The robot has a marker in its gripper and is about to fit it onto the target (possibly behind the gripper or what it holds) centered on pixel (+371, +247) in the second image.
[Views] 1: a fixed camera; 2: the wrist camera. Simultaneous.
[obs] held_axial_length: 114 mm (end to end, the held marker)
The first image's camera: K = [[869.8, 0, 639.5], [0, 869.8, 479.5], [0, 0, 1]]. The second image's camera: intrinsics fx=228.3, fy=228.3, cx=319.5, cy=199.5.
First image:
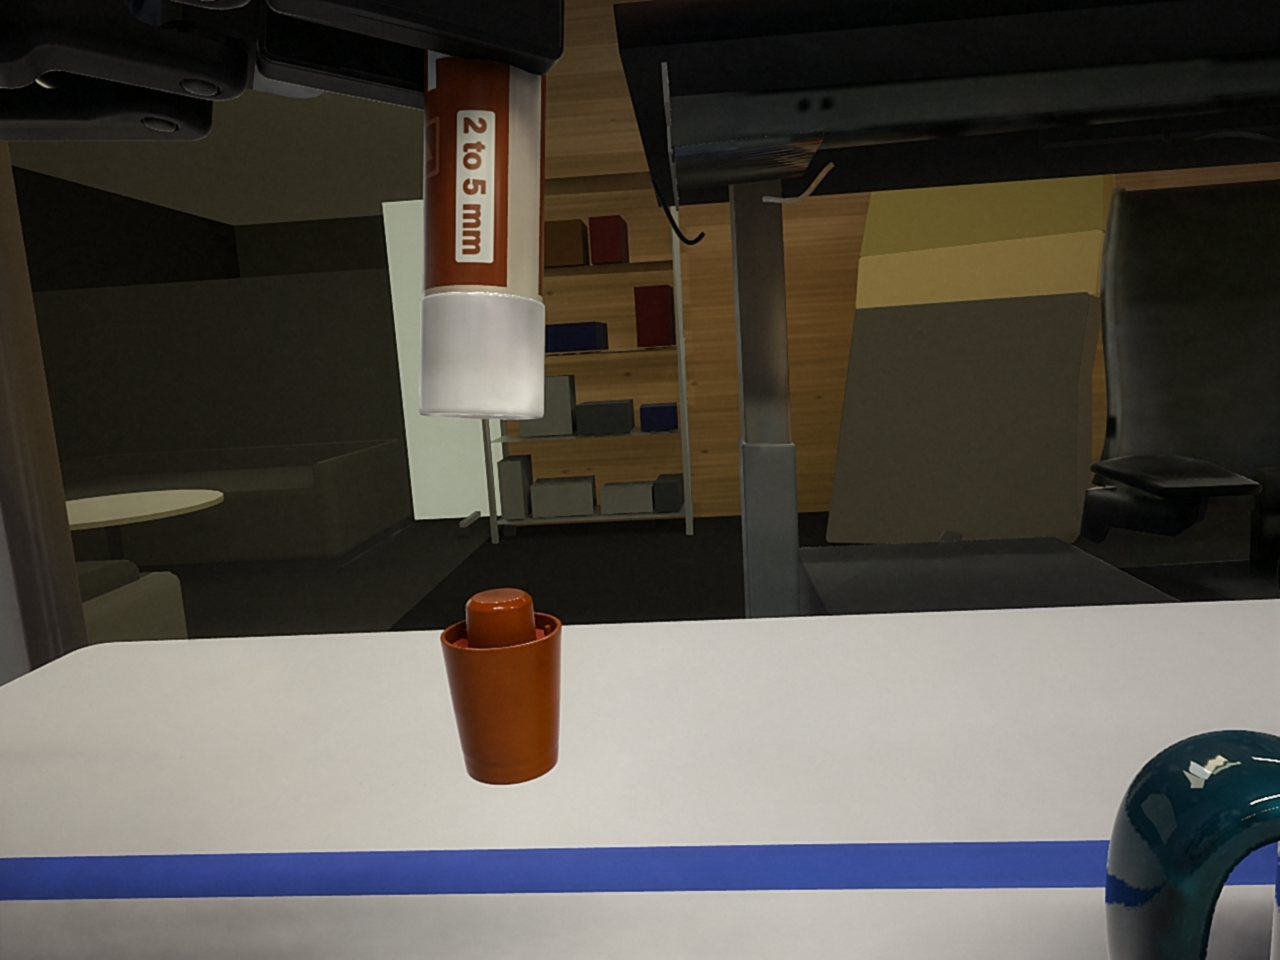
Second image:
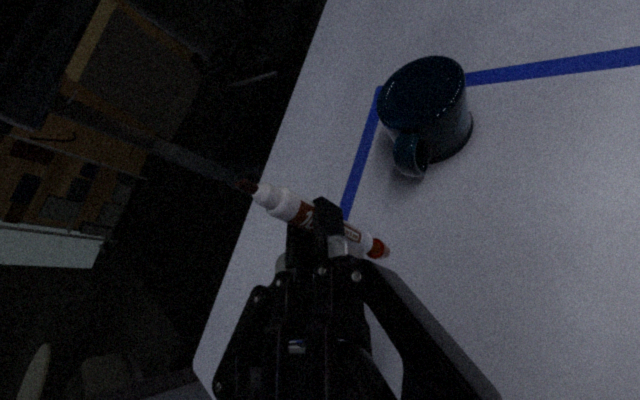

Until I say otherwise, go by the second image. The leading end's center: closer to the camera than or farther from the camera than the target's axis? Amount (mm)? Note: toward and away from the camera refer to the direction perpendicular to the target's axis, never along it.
closer, 4 mm

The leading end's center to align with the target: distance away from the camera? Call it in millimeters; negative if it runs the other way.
4

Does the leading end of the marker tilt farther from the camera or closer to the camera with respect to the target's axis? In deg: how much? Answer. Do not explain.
closer, 7 deg

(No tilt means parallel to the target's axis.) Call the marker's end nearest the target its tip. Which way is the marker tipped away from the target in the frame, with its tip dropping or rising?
dropping

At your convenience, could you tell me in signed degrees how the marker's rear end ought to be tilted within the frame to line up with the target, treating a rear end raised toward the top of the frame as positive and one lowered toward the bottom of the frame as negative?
-4°
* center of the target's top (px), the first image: (498, 595)
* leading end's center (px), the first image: (482, 416)
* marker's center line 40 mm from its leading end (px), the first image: (485, 141)
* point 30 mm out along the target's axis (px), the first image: (482, 403)
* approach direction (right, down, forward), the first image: [0.06, 0.99, 0.14]
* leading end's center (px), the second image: (362, 243)
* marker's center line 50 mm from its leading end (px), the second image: (324, 223)
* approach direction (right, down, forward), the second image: [0.57, 0.30, 0.77]
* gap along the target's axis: 28 mm
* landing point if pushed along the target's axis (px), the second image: (376, 247)
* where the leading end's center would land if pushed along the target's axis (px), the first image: (497, 602)

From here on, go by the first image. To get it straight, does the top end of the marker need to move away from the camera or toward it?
Toward

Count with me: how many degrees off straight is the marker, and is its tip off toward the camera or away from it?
6 degrees, toward the camera.

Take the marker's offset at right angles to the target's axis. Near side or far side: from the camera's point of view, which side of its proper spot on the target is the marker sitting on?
Near side
